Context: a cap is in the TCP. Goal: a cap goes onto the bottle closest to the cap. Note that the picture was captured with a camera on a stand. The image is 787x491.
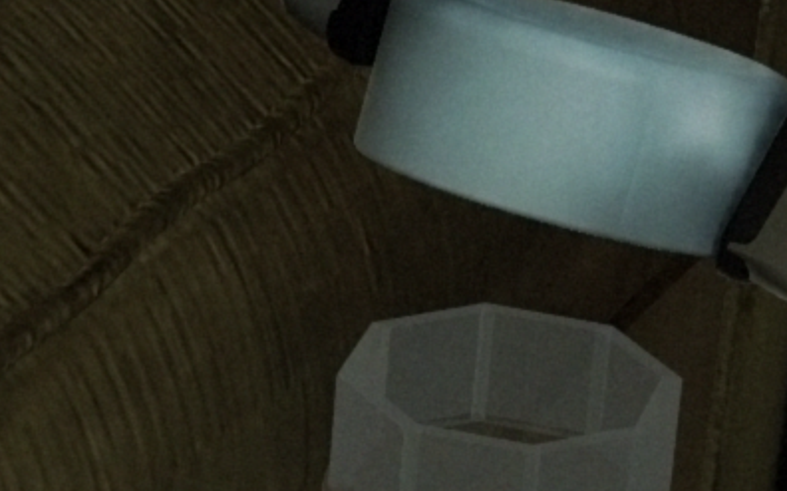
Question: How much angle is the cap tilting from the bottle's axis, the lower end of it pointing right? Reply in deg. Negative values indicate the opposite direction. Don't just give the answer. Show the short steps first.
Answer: Lower end at (553, 201)
10 mm back along its center line: (589, 66)
If it were straight, that would be at (567, 72)
The difference has a component of 21.2 px right
At about 14.02 px/mm, that's 21.2 / 14.02 = 1.5 mm
Its tail end leans asin(1.5 / 10) = 9° that way, so its lower end points left
Answer: -9
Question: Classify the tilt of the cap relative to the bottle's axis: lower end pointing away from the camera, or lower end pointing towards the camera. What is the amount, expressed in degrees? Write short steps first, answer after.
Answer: If it were straight, the cap would be seen about 67° from end-on
It's seen about 83° from end-on
Its tail end leans 83 - 67 = 16° away from the camera, so its lower end points towards the camera
Answer: towards, 16°
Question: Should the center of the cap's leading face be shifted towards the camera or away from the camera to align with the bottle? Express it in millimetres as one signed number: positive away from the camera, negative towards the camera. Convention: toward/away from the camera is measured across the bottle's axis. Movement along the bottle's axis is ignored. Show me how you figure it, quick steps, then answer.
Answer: Lower end at (553, 201), bottle at (510, 374)
Gap along the axis ≈ 8.6 mm
Pushed straight on, it lands at (541, 309)
Its miss has a component of 68.5 px away from the camera
Scale that way ≈ 5.87 px/mm
Offset = 68.5 / 5.87 = 11.7 mm
Answer: -11.7
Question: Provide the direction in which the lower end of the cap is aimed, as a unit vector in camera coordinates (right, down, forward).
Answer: [-0.25, 0.95, 0.21]
